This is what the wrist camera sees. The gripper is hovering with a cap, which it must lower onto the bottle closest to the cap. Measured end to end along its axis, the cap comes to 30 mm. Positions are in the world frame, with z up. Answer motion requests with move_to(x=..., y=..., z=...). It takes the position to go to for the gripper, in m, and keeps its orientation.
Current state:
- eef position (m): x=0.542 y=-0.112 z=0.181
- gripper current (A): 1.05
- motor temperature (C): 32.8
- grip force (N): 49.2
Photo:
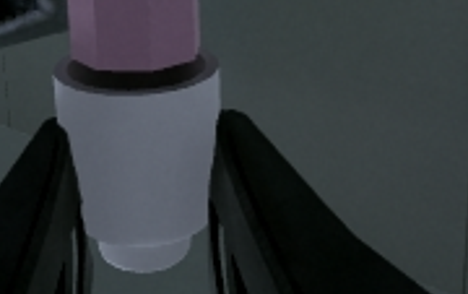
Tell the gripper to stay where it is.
move_to(x=0.542, y=-0.112, z=0.181)
